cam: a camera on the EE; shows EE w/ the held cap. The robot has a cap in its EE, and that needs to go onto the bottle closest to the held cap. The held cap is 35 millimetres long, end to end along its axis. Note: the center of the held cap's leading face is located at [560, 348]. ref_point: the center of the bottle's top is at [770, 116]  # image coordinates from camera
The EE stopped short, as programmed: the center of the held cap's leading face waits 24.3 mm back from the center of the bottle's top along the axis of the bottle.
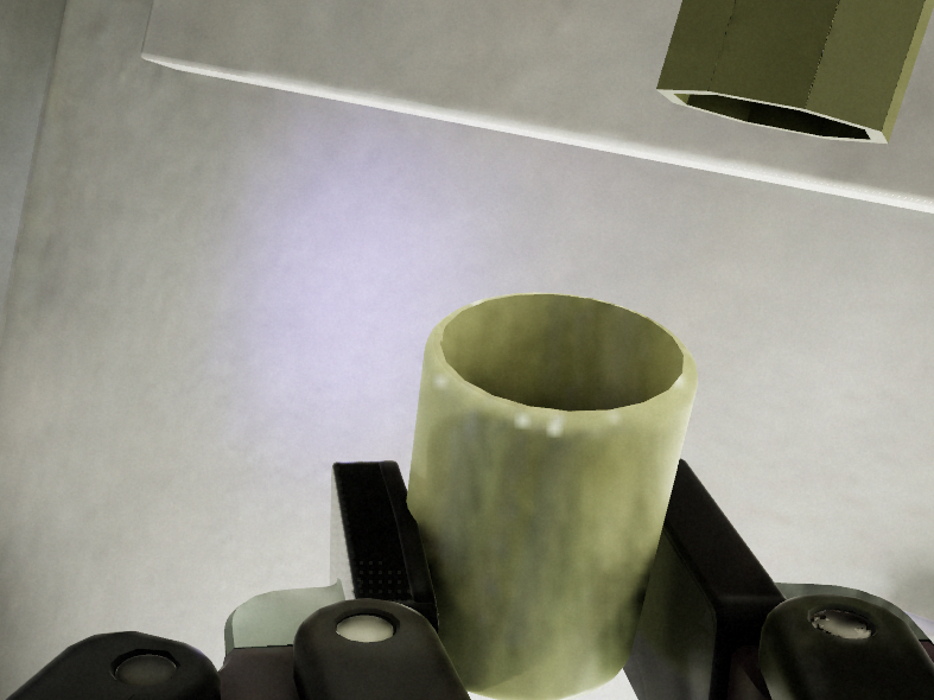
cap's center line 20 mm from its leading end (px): [535, 522]
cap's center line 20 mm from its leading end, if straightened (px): [501, 551]
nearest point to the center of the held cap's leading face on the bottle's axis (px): [688, 378]
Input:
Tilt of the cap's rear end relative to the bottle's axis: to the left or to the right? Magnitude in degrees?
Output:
6° right
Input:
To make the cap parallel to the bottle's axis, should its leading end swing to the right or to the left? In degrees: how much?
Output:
6° right
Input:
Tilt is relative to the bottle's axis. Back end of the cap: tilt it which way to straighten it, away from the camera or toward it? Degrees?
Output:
Toward the camera, 26°
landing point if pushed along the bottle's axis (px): [638, 83]
